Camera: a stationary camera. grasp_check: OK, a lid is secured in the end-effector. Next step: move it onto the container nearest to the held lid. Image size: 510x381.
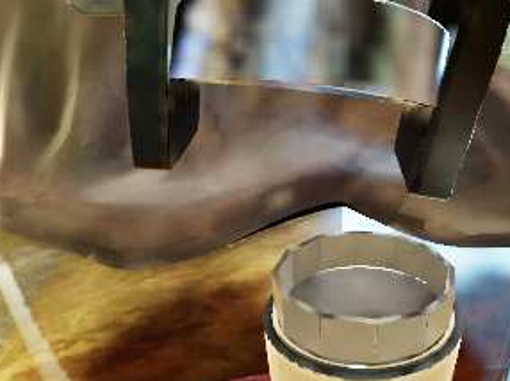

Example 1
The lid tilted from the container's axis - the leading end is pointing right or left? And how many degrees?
8 degrees left
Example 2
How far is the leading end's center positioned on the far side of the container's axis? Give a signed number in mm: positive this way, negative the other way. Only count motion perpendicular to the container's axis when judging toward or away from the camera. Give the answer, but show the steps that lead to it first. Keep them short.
Leading end at [303, 88], container at [365, 268]
Gap along the axis ≈ 36.1 mm
Pushed straight on, it lands at [309, 275]
Its miss has a component of 6.8 px to the near side
Scale that way ≈ 2.48 px/mm
Offset = 6.8 / 2.48 = 2.7 mm
So: -2.7
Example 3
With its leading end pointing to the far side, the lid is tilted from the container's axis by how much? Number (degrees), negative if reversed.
-8
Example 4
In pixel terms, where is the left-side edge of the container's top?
[272, 269]
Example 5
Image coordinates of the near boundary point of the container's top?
[371, 324]
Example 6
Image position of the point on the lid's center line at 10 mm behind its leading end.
[311, 30]
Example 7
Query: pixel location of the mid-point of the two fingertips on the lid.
[294, 163]
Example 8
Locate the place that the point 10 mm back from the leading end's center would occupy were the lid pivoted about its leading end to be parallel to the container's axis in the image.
[302, 29]
